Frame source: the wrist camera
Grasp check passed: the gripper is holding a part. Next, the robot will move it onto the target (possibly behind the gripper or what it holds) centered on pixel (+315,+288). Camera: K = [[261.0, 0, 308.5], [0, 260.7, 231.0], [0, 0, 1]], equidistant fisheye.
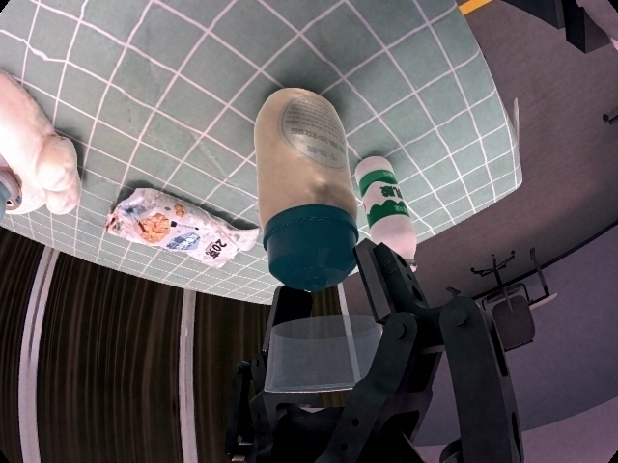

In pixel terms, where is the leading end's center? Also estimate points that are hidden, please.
(326, 329)

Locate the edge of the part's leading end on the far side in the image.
(326, 338)

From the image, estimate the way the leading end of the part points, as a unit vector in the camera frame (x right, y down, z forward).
[-0.05, -0.84, 0.55]

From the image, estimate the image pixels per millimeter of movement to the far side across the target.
0.7

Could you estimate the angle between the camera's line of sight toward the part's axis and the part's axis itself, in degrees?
78

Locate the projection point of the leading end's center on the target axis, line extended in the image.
(320, 330)

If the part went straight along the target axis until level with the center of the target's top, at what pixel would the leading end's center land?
(321, 287)

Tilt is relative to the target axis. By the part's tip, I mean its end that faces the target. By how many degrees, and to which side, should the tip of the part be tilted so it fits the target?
2° to the left

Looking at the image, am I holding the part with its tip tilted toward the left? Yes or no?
No

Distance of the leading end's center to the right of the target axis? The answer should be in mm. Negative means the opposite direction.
3

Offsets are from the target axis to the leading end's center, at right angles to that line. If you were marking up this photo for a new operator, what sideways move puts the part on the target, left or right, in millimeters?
Left, 3 mm

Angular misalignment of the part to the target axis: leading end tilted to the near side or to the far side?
Far side

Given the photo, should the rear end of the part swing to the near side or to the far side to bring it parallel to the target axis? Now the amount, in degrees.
2° to the far side

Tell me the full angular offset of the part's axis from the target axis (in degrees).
3
